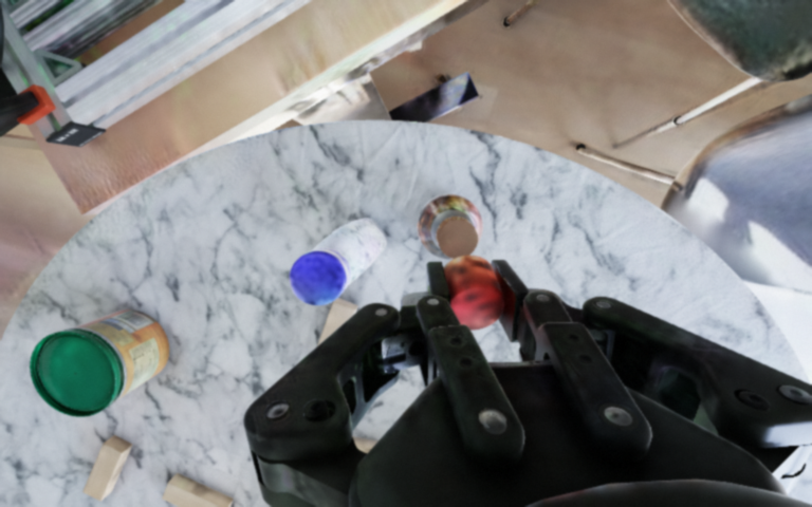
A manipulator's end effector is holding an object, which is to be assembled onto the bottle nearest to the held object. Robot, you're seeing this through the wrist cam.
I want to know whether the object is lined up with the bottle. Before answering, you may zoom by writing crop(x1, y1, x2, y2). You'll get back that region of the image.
crop(380, 200, 550, 370)
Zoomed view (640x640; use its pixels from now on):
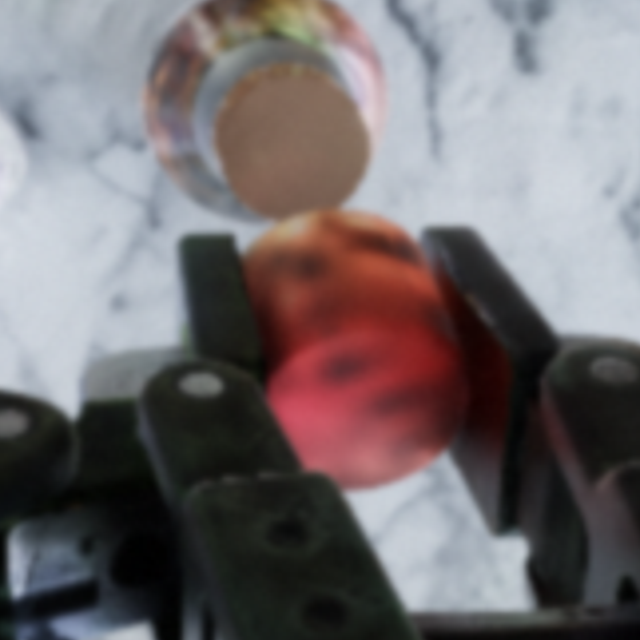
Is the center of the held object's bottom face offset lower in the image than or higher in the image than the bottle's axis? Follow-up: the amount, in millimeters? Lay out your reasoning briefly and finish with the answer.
Leading end at (326, 295), bottle at (294, 149)
Gap along the axis ≈ 26.0 mm
Pushed straight on, it lands at (307, 254)
Its miss has a component of 104.8 px down in the image
Scale that way ≈ 7.0 px/mm
Offset = 104.8 / 7.0 = 15.0 mm
So: lower, 15.0 mm
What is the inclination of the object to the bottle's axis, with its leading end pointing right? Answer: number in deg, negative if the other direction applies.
-6
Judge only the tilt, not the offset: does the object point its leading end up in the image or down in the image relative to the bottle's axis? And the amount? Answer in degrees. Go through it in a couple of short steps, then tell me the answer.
Leading end at (326, 295)
20 mm back along its center line: (359, 404)
If it were straight, that would be at (345, 336)
The difference has a component of 72.9 px down in the image
At about 8.87 px/mm, that's 72.9 / 8.87 = 8.2 mm
Its rear end leans asin(8.2 / 20) = 24° that way, so its leading end points up in the image
So: up, 24°
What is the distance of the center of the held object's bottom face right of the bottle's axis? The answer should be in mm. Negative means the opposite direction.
2.2
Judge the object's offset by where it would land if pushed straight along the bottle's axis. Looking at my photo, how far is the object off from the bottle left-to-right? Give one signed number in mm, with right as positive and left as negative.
+2.2 mm
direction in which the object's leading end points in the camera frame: [-0.04, -0.55, 0.84]
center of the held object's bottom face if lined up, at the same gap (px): (311, 174)
